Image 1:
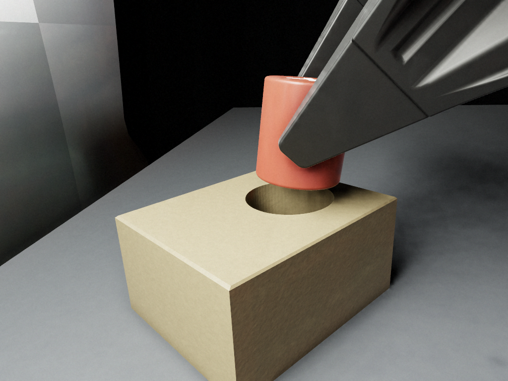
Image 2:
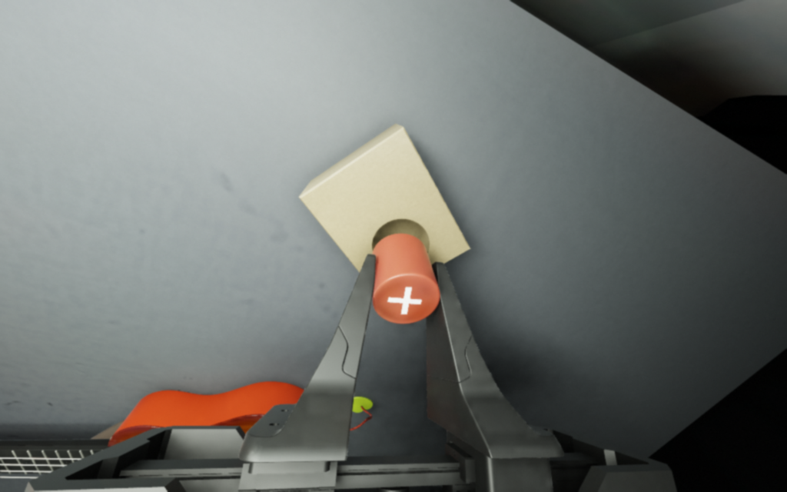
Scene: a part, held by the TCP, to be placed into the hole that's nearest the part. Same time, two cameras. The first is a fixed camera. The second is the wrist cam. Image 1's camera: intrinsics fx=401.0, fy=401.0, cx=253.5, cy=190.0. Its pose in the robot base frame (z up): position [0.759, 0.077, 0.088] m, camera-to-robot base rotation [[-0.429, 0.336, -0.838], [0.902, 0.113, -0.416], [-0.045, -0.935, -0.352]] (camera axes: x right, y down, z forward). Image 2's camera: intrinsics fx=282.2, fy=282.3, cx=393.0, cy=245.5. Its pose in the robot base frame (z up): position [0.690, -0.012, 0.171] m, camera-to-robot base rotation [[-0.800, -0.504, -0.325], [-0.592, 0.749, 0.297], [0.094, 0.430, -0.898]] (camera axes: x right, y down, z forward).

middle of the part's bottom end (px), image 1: (297, 177)
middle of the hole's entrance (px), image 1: (289, 196)
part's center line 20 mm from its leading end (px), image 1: (304, 118)
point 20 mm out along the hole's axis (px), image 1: (288, 140)
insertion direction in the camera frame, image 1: [0.04, 0.94, 0.35]
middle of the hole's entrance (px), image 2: (401, 246)
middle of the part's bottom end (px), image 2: (399, 256)
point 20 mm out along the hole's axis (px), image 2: (406, 264)
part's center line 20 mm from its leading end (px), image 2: (404, 281)
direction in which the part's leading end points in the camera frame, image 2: [-0.10, -0.54, 0.84]
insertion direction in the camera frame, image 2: [-0.09, -0.43, 0.90]
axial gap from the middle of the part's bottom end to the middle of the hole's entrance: 0.7 cm
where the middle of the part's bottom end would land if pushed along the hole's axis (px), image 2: (397, 250)
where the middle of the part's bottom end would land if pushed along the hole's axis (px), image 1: (297, 197)
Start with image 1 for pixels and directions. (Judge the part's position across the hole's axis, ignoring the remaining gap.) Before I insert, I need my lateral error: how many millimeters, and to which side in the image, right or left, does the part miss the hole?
3 mm, right
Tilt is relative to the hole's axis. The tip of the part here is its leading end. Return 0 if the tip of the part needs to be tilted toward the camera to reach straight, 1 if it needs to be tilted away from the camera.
1
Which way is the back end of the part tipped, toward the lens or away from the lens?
Away from the lens
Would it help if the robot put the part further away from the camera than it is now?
Yes
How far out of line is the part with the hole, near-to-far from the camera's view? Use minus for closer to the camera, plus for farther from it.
-1 mm
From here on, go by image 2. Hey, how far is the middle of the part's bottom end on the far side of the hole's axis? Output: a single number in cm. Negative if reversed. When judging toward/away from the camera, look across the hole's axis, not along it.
0.2
